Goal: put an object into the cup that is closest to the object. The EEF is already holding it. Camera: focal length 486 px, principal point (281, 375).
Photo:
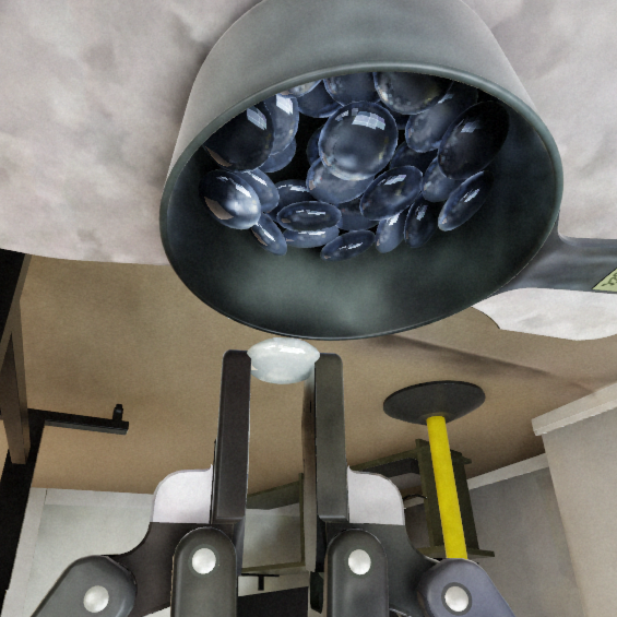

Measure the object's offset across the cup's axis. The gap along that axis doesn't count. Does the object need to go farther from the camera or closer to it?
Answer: Closer to the camera, by 9 mm.
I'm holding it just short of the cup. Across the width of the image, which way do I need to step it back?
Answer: To the right.
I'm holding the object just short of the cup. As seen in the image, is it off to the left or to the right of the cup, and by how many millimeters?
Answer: To the left, 17 mm
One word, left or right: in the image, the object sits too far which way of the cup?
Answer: left
